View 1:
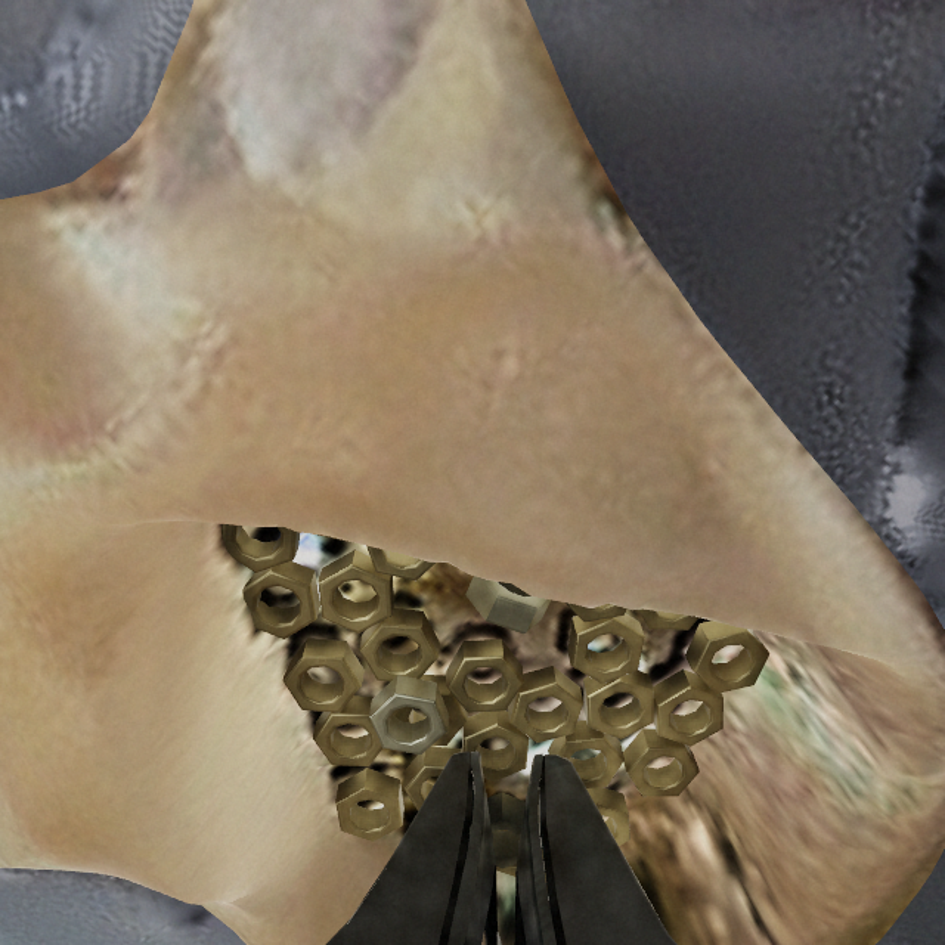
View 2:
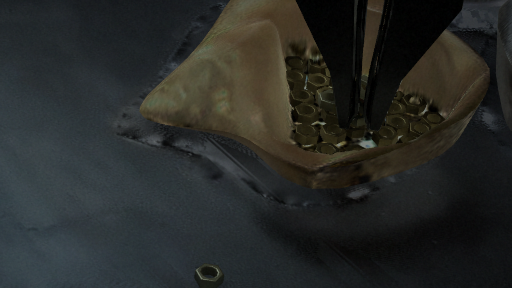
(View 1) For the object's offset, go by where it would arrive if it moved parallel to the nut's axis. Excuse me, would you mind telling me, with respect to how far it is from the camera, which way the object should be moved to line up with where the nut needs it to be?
Nearer the camera
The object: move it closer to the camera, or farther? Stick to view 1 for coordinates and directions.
Closer
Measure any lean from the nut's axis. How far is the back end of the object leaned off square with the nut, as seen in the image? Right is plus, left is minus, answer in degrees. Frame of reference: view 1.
-4°
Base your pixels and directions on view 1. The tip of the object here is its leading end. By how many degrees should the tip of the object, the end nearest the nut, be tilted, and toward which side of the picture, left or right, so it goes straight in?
4° to the left
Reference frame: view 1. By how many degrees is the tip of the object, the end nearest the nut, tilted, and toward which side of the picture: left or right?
4° to the right
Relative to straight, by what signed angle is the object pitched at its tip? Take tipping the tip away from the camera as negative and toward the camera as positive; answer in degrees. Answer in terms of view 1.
+7°
